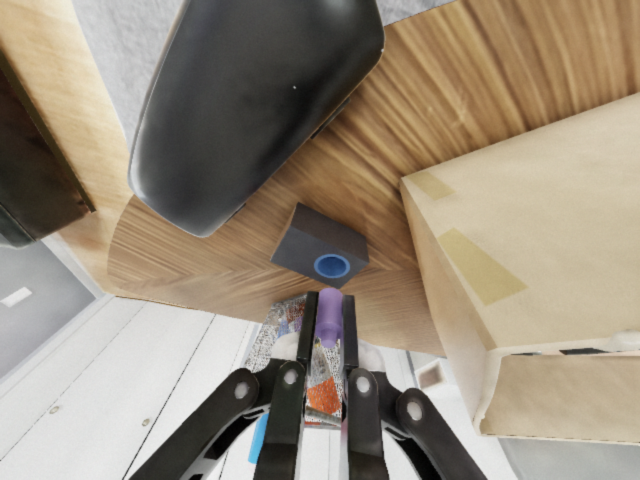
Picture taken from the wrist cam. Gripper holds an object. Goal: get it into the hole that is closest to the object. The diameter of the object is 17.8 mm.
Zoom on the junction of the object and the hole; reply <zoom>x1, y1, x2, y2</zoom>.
<zoom>270, 210, 420, 360</zoom>
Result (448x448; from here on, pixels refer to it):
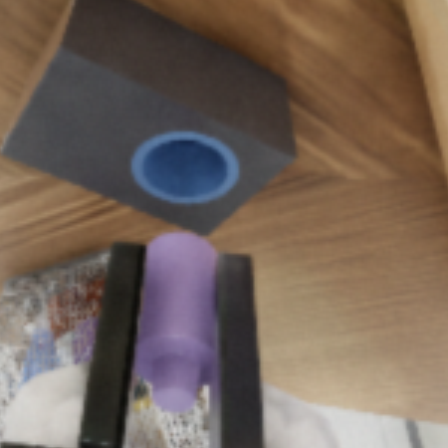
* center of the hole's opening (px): (184, 169)
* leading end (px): (181, 257)
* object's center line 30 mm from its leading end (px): (174, 385)
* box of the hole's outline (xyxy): [141, 140, 227, 196]
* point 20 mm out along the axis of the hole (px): (181, 235)
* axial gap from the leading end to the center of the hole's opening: 24 mm
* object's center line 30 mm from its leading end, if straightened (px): (175, 397)
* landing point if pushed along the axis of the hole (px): (184, 175)
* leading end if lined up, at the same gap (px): (181, 252)
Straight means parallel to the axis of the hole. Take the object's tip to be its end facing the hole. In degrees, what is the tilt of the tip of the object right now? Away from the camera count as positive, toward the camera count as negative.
+9°
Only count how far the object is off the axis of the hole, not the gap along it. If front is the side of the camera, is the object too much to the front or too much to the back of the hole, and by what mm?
Too much to the back, 2 mm.
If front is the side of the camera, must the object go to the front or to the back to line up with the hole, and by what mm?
To the front, 2 mm.
